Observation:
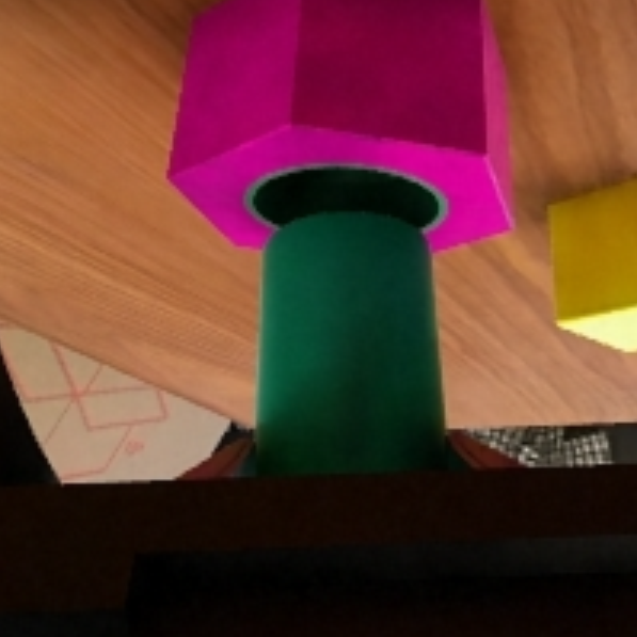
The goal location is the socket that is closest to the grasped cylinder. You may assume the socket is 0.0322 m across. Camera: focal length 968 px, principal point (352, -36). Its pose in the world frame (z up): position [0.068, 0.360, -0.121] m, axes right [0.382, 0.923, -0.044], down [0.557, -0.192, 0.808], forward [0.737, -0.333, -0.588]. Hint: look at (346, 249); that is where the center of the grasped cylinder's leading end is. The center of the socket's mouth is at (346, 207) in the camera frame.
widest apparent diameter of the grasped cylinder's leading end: 168 px
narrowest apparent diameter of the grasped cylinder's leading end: 77 px
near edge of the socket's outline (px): (347, 167)
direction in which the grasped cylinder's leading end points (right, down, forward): [-0.02, -0.74, 0.67]
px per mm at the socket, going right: 5.8
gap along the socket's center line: 0.004 m
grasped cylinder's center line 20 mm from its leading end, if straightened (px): (341, 368)
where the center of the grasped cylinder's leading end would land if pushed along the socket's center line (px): (348, 226)

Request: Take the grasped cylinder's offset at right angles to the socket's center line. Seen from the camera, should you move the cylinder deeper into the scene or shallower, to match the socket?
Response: Shallower

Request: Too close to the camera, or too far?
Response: Too far.

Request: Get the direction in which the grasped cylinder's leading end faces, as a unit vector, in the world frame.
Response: [0.08, -0.10, -0.99]

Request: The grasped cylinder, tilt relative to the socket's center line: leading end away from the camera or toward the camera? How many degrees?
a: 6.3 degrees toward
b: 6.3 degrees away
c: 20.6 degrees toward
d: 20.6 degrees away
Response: b

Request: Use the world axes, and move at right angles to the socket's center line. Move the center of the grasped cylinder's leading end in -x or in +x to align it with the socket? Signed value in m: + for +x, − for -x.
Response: -0.009

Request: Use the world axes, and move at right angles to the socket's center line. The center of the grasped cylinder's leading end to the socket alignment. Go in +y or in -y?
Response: +y

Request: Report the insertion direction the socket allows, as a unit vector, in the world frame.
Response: [0.00, 0.00, -1.00]

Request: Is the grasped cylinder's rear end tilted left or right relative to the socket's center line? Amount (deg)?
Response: 3.4 degrees right

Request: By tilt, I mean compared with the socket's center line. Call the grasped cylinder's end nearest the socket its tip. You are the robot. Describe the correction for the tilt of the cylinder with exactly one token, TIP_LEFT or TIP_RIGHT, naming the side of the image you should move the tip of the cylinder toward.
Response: TIP_RIGHT
